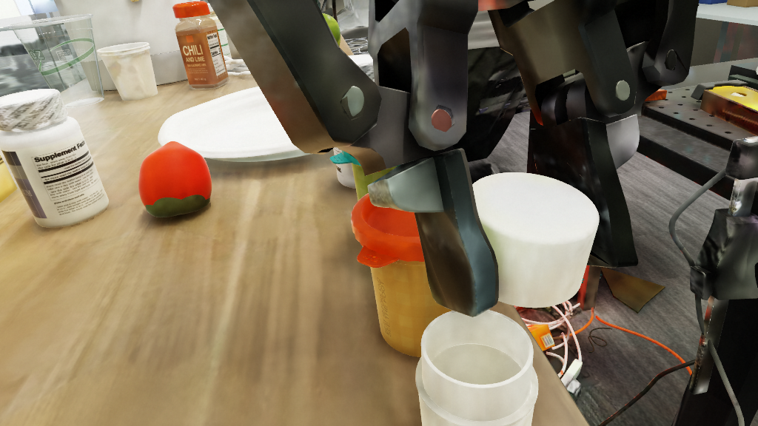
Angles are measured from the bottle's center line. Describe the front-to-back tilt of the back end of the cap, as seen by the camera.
Leaning toward the camera

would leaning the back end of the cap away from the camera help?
yes

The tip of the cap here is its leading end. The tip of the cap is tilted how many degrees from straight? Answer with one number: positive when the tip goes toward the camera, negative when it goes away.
-4°

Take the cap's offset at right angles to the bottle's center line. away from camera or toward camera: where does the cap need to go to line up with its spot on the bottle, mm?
toward camera, 12.8 mm

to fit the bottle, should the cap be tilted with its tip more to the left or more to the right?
right

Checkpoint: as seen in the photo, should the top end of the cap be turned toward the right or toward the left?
left

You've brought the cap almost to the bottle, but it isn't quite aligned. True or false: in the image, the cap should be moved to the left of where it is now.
True

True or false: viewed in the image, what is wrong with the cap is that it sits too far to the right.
True

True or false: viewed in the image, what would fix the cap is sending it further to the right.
False
